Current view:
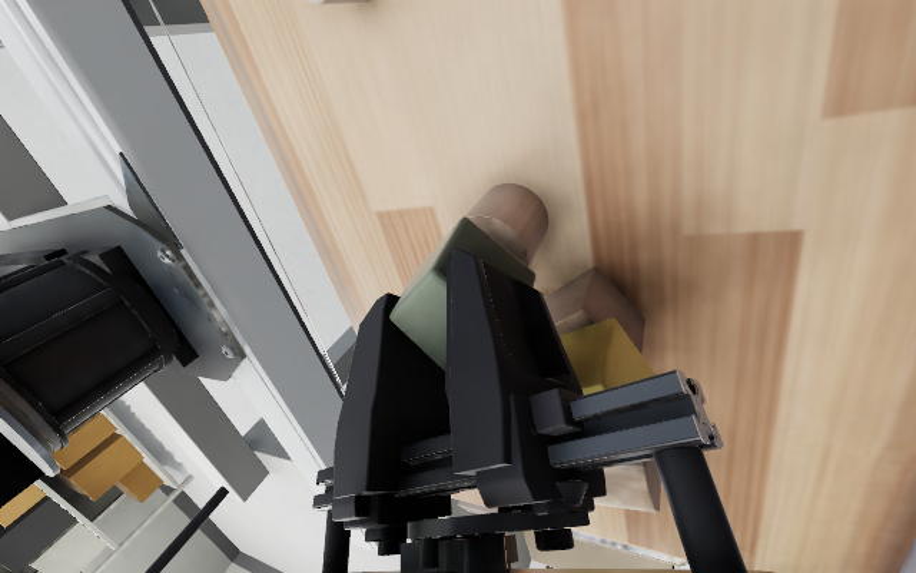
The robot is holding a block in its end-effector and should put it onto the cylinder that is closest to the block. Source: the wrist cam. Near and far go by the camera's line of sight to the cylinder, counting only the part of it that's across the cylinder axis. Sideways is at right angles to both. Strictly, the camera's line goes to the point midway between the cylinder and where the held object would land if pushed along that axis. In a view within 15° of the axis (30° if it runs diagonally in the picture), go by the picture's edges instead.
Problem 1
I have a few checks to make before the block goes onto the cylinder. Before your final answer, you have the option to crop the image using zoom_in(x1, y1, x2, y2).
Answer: zoom_in(370, 150, 570, 350)
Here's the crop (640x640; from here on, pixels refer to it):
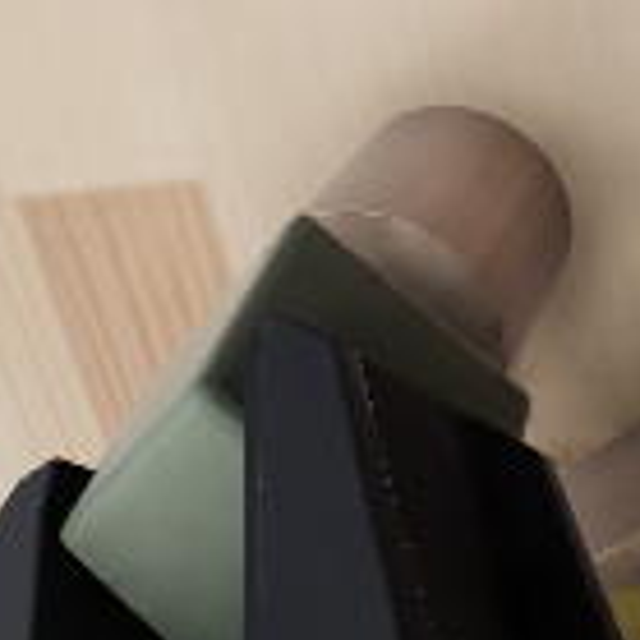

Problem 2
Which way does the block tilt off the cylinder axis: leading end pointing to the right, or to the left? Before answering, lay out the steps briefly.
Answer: Leading end at (335, 390)
10 mm back along its center line: (309, 454)
If it were straight, that would be at (294, 447)
The difference has a component of 15.5 px to the right
At about 11.25 px/mm, that's 15.5 / 11.25 = 1.4 mm
Its back end leans asin(1.4 / 10) = 8° that way, so its leading end points to the left
Final answer: Left

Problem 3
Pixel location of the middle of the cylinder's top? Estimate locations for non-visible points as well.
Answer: (367, 344)

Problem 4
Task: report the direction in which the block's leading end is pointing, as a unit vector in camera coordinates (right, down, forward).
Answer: [0.27, -0.60, 0.76]

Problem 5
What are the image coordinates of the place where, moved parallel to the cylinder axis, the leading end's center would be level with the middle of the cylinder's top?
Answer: (369, 343)
